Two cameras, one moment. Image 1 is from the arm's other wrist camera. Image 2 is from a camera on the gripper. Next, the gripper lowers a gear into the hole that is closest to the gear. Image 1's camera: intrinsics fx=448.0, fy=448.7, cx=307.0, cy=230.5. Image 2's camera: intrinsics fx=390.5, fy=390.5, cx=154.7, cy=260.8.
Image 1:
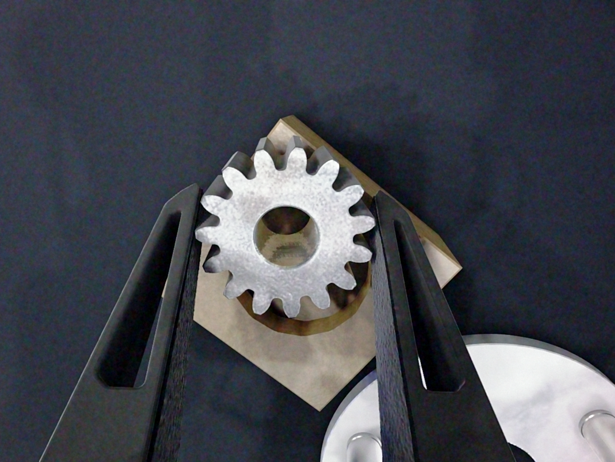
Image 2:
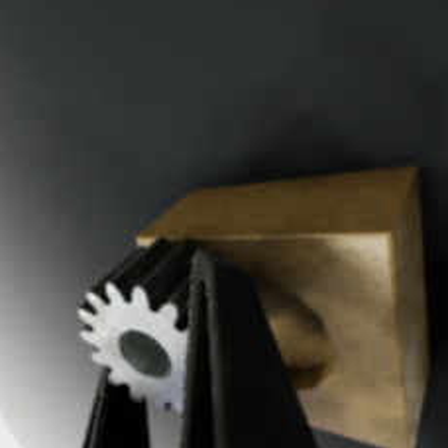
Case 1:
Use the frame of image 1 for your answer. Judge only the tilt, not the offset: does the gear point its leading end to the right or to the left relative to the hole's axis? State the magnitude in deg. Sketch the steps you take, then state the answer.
Leading end at [285, 210]
20 mm back along its center line: [286, 231]
If it were straight, that would be at [275, 229]
The difference has a component of 10.1 px to the right
At about 4.1 px/mm, that's 10.1 / 4.1 = 2.5 mm
Its tail end leans asin(2.5 / 20) = 7° that way, so its leading end points to the left
So: Left, 7 degrees
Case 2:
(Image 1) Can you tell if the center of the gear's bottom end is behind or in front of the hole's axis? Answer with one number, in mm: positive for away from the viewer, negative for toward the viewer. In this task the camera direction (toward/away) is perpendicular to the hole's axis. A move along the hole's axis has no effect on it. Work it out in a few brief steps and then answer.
Image 1: leading end at [285, 210], hole at [299, 271]
Image 2: leading end at [188, 299], hole at [253, 334]
Let g be the gap along the axis, d the offset away from image 1's camera, and s the offset to the right in image 1
s ≈ -9.6 mm
In image 1 it looks -16.1 mm out along the axis: 0.38 g + 0.92 d + 0.09 s = -16.1
In image 2 it looks 1.8 mm out along the axis: 0.77 g + 0.36 d - 0.53 s = 1.8
Solving: g = 4.3 mm, d = -18.3 mm
So: -18.3
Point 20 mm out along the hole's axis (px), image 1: [292, 299]
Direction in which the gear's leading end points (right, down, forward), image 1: [-0.05, -0.30, 0.95]
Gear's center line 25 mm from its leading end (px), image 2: [144, 355]
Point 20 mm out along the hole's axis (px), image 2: [221, 384]
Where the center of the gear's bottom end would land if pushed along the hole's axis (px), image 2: [196, 291]
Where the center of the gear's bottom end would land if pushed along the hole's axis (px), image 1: [287, 206]
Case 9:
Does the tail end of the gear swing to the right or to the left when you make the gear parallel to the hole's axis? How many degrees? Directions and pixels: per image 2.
Left, 2 degrees
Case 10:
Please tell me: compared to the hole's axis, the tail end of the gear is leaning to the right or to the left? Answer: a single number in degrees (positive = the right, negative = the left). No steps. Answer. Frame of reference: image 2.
2
